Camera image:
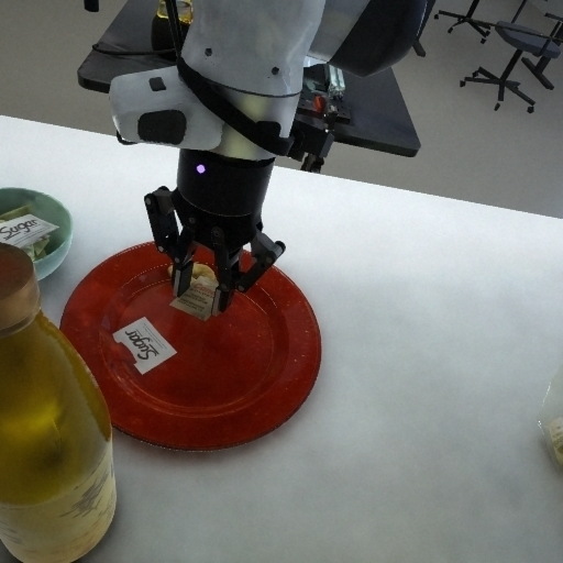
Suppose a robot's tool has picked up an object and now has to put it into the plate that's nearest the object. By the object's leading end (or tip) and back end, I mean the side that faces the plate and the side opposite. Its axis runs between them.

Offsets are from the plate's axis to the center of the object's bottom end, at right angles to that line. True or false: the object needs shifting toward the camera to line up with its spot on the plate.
True
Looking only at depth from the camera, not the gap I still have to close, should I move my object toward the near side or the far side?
Toward the near side.
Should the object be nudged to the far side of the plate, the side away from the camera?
No
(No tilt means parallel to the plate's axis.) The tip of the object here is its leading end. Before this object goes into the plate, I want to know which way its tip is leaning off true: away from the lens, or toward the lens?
Toward the lens
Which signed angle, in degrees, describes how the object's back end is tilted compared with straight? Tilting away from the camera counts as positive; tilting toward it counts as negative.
+8.0°
